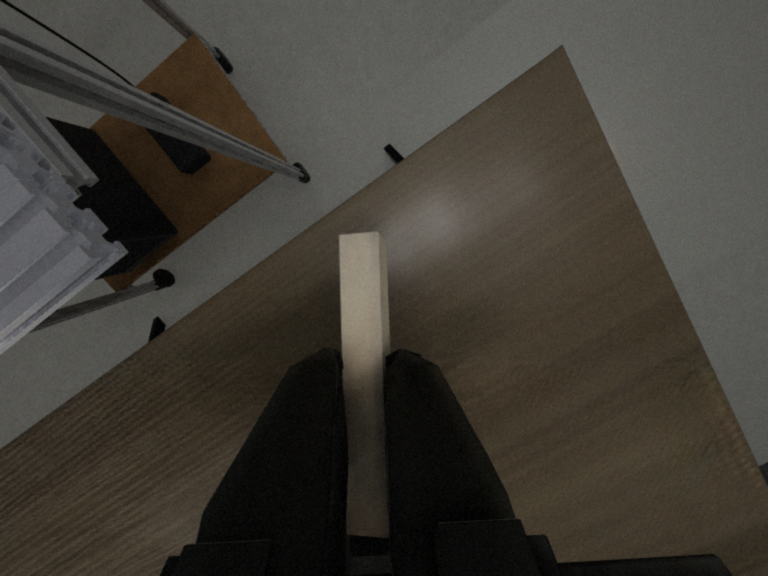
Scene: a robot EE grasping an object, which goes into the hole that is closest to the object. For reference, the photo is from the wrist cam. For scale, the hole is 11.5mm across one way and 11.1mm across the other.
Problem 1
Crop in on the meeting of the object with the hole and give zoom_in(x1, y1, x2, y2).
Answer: zoom_in(200, 266, 510, 576)
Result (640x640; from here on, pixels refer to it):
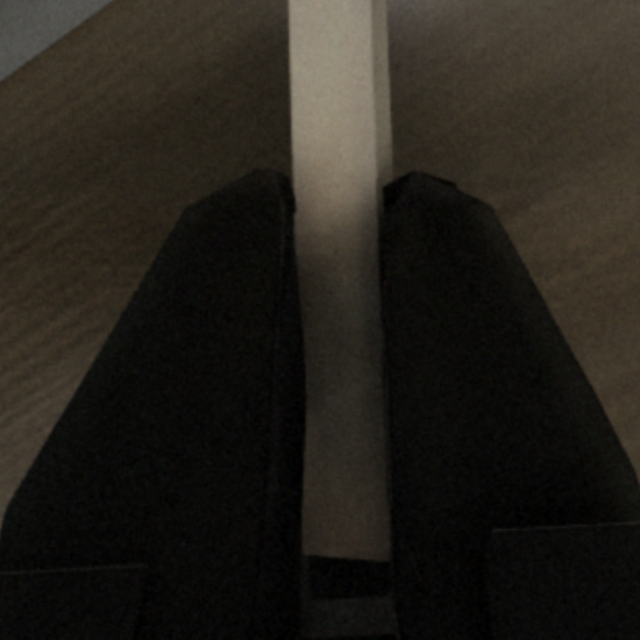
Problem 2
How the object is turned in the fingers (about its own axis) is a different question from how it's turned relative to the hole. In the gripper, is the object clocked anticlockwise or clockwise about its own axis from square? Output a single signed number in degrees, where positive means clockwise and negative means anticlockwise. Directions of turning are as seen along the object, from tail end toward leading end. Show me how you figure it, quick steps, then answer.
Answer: Across its leading end, its midline runs from [314, 523] to [400, 531]
Square in the fingers, that would run from [312, 529] to [400, 525]
So it's rolled about 12° clockwise
Answer: 12
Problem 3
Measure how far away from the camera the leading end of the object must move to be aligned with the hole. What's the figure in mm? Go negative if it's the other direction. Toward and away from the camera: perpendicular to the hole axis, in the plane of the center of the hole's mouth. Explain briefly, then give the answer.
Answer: Leading end at [356, 527], hole at [344, 547]
Gap along the axis ≈ 6.2 mm
Pushed straight in, it lands at [359, 568]
Its miss has a component of 23.3 px nearer to the camera
Scale that way ≈ 8.49 px/mm
Offset = 23.3 / 8.49 = 2.7 mm
Answer: 2.7
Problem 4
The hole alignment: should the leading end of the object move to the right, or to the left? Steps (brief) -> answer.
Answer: Leading end at [356, 527], hole at [344, 547]
Gap along the axis ≈ 6.2 mm
Pushed straight in, it lands at [359, 568]
Its miss has a component of 14.1 px to the right
Scale that way ≈ 8.42 px/mm
Offset = 14.1 / 8.42 = 1.7 mm
Answer: Left
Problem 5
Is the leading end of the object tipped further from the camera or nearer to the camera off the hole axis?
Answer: Nearer
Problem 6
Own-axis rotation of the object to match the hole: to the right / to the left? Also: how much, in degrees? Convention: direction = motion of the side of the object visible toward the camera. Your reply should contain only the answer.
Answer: 10 degrees right
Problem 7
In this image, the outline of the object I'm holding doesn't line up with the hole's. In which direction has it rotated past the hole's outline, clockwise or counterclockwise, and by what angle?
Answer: Clockwise, 10°.
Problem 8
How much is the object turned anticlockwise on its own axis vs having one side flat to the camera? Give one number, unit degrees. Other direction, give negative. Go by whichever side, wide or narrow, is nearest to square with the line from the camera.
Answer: -14
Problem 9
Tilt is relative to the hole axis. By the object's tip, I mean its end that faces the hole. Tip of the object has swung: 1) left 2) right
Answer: 1
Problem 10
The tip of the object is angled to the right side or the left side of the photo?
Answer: It is angled to the left side.
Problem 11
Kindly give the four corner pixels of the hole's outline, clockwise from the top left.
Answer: [303, 505], [387, 500], [390, 596], [293, 601]
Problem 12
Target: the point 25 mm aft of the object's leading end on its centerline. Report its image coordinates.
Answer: [349, 304]
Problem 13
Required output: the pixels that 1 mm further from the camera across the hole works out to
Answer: 8.2
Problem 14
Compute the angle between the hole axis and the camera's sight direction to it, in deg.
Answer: 38
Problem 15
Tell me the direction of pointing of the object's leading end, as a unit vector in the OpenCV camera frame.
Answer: [0.04, 1.00, -0.09]
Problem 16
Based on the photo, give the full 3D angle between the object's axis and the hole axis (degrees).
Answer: 19
